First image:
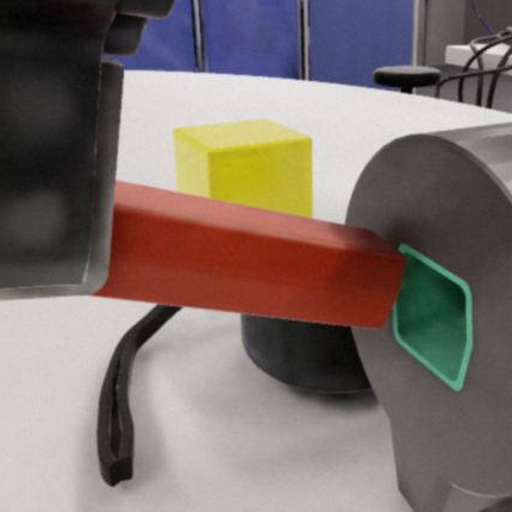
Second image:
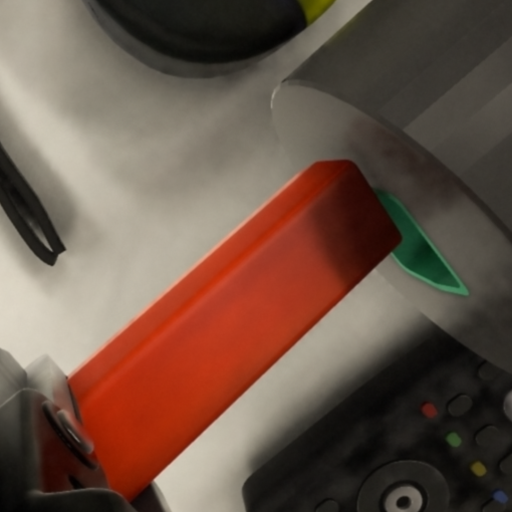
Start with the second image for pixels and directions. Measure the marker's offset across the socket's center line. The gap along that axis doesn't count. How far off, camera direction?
8.3 mm too close to the camera.

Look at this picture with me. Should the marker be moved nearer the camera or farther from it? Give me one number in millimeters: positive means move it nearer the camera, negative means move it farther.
-8.3 mm

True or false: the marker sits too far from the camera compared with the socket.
False

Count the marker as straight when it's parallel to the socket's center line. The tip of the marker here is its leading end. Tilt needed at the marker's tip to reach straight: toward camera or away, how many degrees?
Toward, 19°

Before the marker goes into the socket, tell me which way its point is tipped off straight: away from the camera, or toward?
Away

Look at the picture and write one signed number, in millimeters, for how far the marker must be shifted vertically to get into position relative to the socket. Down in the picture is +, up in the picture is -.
+10.6 mm

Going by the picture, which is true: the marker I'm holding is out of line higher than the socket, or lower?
higher
